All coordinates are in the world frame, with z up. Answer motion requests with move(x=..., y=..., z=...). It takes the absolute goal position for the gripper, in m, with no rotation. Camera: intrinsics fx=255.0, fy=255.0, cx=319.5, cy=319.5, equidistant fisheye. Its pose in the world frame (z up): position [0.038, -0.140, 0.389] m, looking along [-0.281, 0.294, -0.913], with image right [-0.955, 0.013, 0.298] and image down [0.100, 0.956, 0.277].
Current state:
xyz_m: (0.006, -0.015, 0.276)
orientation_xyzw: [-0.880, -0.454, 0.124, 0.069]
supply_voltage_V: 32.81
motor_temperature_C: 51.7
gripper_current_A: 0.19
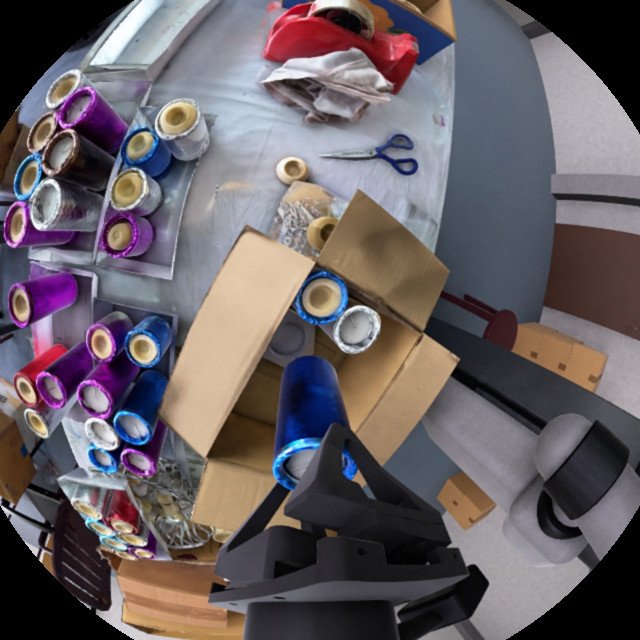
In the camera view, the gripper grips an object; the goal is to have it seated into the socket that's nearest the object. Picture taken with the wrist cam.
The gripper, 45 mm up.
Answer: move(x=0.006, y=-0.015, z=0.321)
